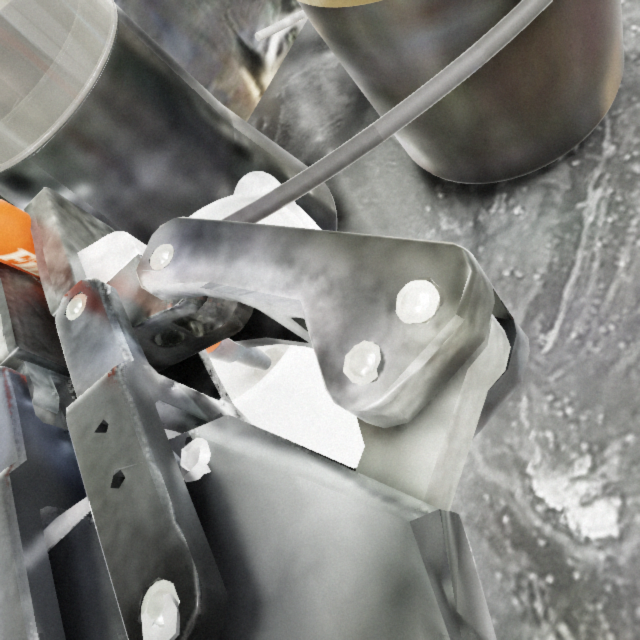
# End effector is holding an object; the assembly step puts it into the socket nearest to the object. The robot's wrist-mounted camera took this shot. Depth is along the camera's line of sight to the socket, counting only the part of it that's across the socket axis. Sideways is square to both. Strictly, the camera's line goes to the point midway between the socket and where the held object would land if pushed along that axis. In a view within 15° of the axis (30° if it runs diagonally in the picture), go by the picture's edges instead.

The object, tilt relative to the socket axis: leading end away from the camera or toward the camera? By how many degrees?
Away, 5°
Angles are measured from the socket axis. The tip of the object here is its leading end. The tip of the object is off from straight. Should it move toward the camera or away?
toward
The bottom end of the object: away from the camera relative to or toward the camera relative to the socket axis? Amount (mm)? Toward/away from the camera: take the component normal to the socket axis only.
0 mm
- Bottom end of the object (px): [268, 364]
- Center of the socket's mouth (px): [270, 366]
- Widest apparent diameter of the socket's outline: 41 px
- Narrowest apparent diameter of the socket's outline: 31 px
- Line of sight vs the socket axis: 40°
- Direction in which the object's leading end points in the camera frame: [0.46, 0.32, 0.83]
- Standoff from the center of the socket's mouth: 1 mm
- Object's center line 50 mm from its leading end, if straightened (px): [174, 306]
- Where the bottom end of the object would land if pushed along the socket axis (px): [270, 365]
